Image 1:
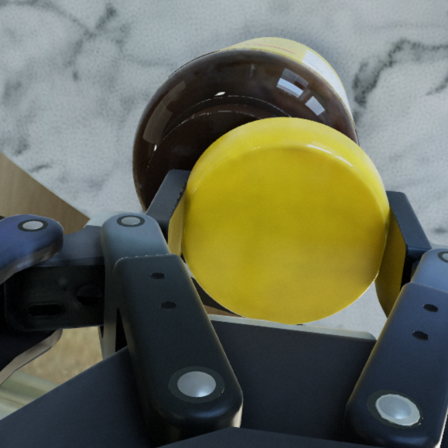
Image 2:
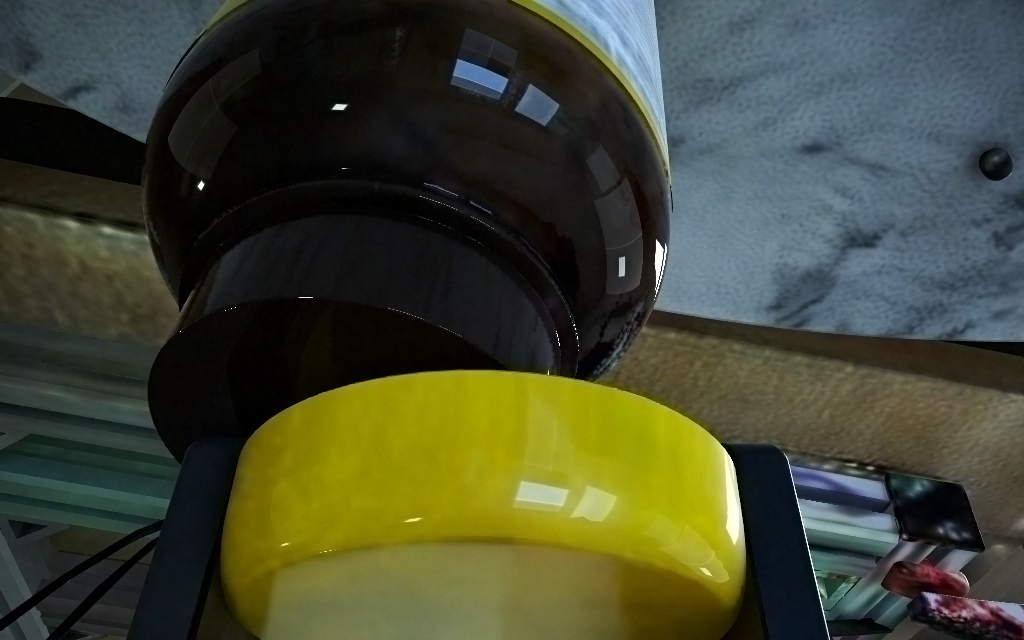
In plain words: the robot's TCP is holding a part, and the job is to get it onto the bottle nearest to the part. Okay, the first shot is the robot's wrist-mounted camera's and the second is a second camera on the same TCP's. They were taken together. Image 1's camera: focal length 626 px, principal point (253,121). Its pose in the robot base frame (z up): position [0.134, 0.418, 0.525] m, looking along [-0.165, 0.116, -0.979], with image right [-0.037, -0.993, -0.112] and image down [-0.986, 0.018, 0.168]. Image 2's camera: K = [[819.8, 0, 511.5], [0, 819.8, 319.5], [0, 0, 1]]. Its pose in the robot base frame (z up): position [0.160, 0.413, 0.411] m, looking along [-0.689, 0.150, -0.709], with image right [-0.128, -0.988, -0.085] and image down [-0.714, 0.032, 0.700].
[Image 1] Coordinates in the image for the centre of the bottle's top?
(226,196)

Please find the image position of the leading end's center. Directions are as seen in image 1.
(284,212)

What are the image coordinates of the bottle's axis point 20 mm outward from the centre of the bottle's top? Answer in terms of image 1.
(214,218)

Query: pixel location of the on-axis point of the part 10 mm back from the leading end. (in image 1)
(283,230)

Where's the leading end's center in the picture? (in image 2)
(488,497)

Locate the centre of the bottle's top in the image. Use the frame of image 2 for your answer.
(351,446)

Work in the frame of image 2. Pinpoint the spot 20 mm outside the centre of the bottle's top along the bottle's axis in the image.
(308,602)

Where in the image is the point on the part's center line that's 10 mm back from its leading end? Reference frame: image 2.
(485,583)

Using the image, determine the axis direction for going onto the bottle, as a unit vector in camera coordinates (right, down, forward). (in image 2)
[0.09, -0.70, 0.71]

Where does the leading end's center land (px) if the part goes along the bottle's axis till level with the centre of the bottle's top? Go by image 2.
(492,462)

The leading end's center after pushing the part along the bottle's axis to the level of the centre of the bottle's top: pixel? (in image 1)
(285,207)

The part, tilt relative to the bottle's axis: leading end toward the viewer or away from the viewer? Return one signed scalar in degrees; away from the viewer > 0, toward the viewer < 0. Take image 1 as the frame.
-8.3

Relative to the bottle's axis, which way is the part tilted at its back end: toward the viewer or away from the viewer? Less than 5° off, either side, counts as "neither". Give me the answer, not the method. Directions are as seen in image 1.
away

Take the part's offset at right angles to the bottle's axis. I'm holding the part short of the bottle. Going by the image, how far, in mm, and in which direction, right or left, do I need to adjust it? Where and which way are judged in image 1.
16.8 mm, left

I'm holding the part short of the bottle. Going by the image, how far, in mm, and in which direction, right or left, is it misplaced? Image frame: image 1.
16.8 mm, right

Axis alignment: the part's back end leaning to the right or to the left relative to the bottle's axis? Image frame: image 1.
right

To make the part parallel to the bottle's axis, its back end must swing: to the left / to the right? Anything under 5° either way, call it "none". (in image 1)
left
